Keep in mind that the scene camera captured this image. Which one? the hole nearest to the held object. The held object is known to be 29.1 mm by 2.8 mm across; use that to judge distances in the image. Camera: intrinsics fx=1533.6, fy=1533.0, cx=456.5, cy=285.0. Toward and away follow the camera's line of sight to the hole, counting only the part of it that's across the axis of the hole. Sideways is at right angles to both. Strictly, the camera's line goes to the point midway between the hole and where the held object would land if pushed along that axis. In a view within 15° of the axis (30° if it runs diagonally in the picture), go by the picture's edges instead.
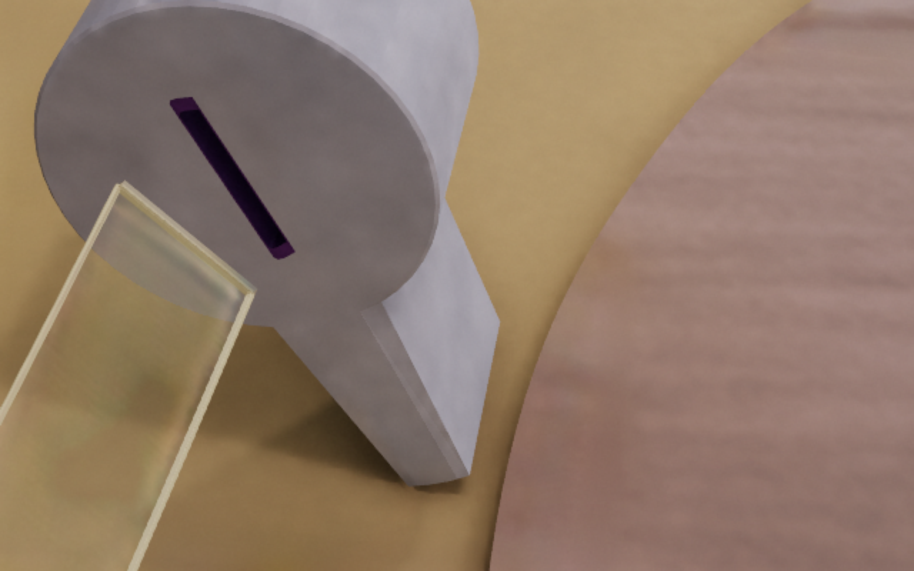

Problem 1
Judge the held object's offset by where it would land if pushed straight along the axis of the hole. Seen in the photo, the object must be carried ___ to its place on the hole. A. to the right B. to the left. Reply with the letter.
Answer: A
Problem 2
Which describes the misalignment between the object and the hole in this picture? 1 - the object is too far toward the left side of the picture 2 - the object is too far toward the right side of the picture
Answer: 1
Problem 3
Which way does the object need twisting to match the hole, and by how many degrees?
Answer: Clockwise, 22°
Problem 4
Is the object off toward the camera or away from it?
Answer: away
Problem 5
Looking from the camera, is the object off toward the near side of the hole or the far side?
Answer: Far side
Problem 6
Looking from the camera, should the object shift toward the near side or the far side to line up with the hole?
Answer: Near side
